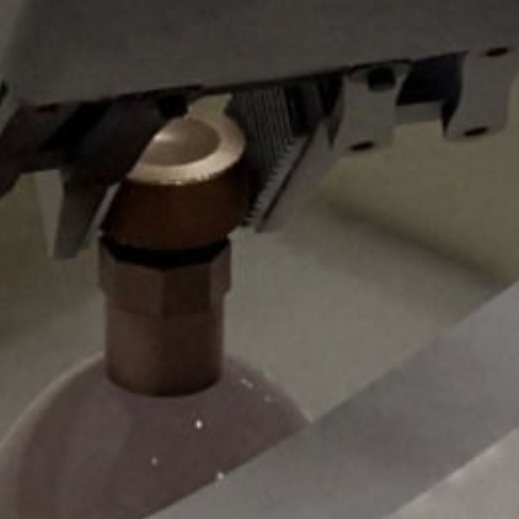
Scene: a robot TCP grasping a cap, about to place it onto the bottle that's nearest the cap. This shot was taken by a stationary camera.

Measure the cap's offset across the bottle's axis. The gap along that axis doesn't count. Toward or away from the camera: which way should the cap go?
Toward the camera
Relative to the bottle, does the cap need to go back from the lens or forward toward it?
Forward toward the lens, 5.1 mm.
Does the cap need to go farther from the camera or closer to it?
Closer to the camera, by 5.1 mm.
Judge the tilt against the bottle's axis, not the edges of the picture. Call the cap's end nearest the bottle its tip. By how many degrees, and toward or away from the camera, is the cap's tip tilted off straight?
3 degrees, away from the camera.
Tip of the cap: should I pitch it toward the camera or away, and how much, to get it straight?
Toward, 3°
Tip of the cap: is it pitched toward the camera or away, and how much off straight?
Away, 3°
